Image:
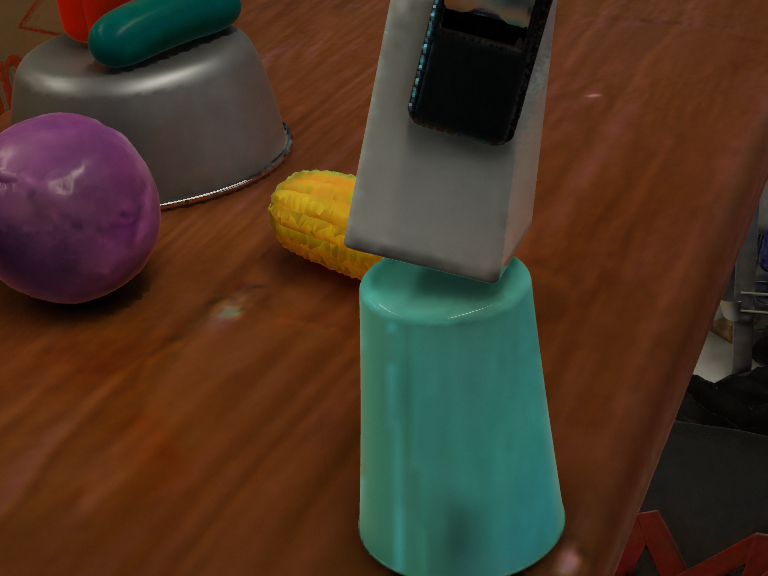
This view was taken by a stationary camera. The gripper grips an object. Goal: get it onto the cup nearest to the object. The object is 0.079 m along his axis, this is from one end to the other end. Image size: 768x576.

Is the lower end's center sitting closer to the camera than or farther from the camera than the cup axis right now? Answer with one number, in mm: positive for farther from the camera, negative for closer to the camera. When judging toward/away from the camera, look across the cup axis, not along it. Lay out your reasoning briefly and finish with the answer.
Lower end at (439, 238), cup at (444, 275)
Gap along the axis ≈ 6.5 mm
Pushed straight on, it lands at (441, 264)
Its miss has a component of 11.0 px farther from the camera
Scale that way ≈ 1.97 px/mm
Offset = 11.0 / 1.97 = 5.6 mm
Answer: +5.6
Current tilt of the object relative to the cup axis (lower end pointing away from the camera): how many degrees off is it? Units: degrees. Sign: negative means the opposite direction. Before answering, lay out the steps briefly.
If it were straight, the object would be seen about 65° from end-on
It's seen about 66° from end-on
Its rear end leans 66 - 65 = 1° farther from the camera, so its lower end points closer to the camera
Answer: -1
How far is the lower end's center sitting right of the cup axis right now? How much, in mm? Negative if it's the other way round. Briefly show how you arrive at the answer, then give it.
Lower end at (439, 238), cup at (444, 275)
Gap along the axis ≈ 6.5 mm
Pushed straight on, it lands at (441, 264)
Its miss has a component of 1.9 px left
Scale that way ≈ 4.47 px/mm
Offset = 1.9 / 4.47 = 0.4 mm
Answer: -0.4
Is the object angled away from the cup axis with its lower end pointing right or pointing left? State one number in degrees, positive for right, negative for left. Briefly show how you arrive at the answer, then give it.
Lower end at (439, 238)
20 mm back along its center line: (452, 155)
If it were straight, that would be at (433, 155)
The difference has a component of 18.6 px right
At about 4.61 px/mm, that's 18.6 / 4.61 = 4.0 mm
Its rear end leans asin(4.0 / 20) = 12° that way, so its lower end points left
Answer: -12
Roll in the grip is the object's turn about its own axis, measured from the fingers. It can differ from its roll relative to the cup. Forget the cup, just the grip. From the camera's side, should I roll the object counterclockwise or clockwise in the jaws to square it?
counterclockwise
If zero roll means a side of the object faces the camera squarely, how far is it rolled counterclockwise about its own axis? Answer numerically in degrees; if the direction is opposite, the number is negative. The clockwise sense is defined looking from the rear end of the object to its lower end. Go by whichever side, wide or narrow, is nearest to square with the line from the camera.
-12
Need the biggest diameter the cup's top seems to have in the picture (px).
169 px
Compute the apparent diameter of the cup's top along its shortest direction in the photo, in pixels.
75 px
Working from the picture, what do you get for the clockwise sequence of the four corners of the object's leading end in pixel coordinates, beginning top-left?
(389, 195), (531, 229), (496, 287), (340, 248)
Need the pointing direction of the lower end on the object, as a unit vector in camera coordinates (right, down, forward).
[-0.12, 0.89, 0.44]
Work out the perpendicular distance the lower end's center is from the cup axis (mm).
5.6 mm
